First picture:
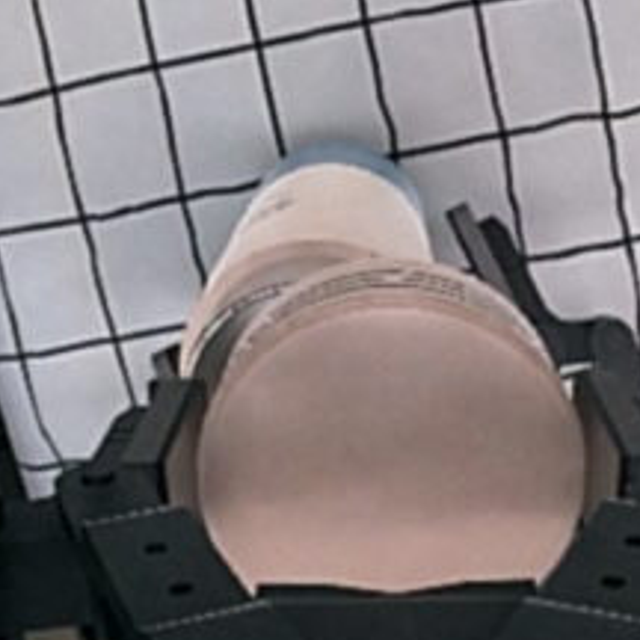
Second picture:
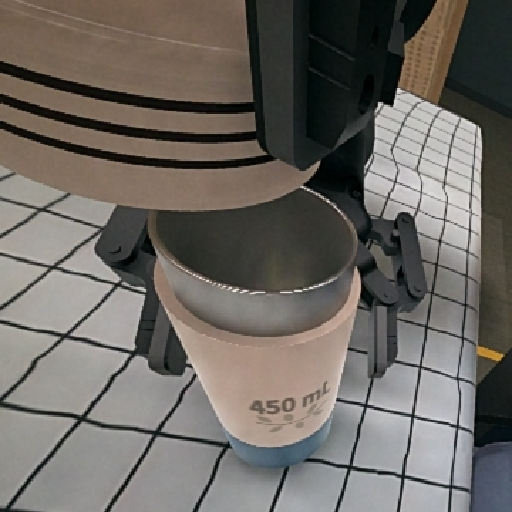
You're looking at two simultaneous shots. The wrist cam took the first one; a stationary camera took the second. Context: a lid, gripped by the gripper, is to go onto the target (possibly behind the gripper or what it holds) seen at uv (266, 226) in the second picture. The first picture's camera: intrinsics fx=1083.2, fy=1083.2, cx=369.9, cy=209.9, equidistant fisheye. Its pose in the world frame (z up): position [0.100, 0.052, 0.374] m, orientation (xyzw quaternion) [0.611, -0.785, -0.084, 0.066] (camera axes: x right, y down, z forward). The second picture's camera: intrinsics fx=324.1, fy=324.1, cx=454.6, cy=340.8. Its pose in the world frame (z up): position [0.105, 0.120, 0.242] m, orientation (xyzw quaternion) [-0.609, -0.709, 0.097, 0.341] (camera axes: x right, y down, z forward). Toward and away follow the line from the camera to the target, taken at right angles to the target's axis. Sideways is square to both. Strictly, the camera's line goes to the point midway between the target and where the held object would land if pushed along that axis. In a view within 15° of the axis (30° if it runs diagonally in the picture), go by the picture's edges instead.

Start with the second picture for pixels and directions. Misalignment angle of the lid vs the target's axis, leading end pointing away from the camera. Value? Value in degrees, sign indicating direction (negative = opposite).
2

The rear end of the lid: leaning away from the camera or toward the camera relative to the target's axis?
toward
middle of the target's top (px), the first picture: (311, 408)
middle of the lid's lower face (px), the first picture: (389, 426)
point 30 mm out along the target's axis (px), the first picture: (303, 471)
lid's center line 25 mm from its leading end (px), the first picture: (391, 481)
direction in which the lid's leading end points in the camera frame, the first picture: [0.00, -0.17, 0.99]
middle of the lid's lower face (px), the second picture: (171, 115)
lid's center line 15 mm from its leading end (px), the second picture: (146, 32)
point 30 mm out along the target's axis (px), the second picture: (257, 122)
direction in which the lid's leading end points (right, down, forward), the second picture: [-0.36, 0.52, 0.78]
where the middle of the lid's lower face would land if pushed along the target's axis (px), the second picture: (197, 213)
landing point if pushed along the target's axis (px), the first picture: (387, 375)

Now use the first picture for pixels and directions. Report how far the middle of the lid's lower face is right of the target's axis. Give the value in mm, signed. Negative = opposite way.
15.2

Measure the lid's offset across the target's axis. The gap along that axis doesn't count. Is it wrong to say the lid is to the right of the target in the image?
No
